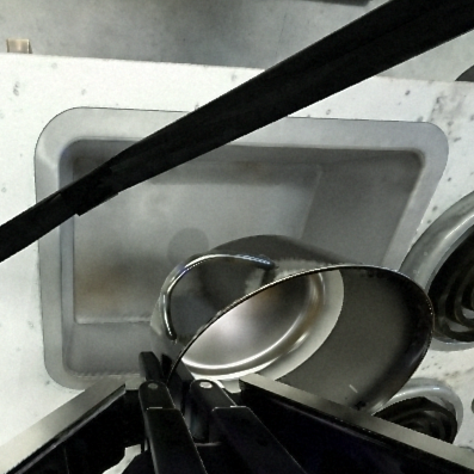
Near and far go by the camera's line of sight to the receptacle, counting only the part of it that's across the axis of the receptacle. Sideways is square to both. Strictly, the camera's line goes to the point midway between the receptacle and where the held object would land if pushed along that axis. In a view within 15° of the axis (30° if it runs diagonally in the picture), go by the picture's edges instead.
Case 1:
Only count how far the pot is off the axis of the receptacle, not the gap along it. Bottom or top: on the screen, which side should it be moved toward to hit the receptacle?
top
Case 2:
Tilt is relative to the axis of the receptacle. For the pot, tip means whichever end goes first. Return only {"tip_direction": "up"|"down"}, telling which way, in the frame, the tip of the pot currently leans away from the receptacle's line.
{"tip_direction": "up"}
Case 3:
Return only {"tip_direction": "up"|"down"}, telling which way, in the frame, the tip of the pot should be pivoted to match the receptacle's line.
{"tip_direction": "down"}
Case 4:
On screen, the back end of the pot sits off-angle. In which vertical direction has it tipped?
Down
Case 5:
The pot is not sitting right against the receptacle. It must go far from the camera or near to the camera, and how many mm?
Near to the camera, by 15 mm.
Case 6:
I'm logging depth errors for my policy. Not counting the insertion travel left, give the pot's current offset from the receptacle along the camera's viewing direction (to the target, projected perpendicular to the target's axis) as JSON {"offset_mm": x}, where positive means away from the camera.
{"offset_mm": 15}
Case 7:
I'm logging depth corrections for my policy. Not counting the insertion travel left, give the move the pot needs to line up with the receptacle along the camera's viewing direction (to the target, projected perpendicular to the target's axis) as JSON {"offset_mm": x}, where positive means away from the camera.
{"offset_mm": -15}
